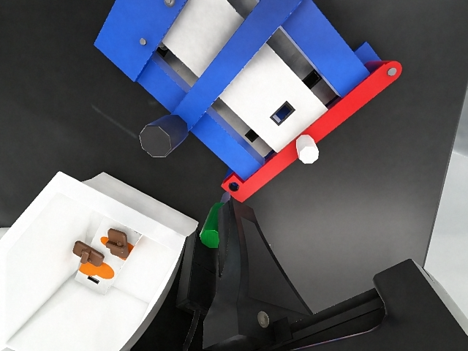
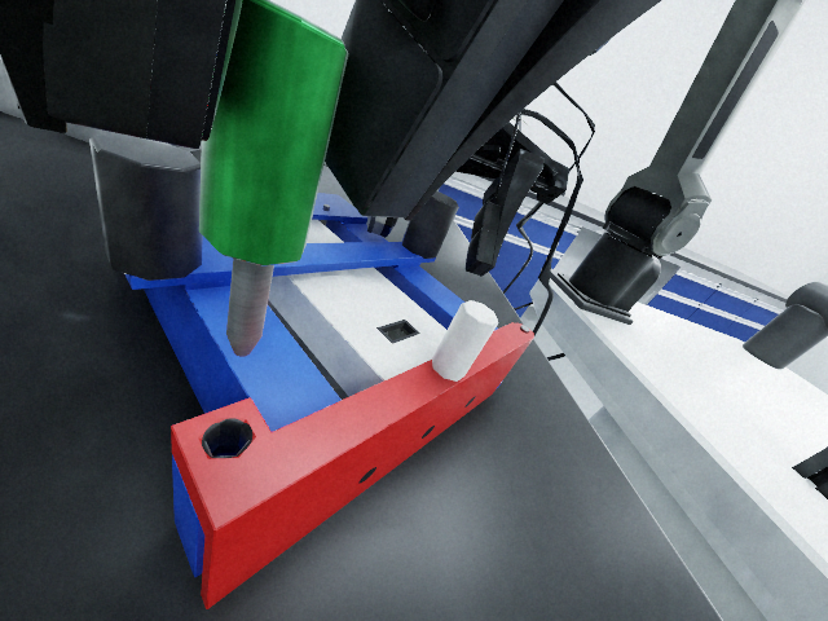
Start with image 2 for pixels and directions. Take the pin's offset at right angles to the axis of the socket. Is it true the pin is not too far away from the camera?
No

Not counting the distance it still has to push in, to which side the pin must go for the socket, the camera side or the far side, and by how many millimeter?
To the camera side, 5.7 mm.

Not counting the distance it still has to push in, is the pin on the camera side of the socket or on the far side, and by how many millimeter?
On the far side, 5.7 mm.

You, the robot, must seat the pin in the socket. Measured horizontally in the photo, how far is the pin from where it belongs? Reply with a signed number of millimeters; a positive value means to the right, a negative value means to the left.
+0.6 mm

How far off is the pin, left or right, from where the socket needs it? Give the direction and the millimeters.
0.6 mm right
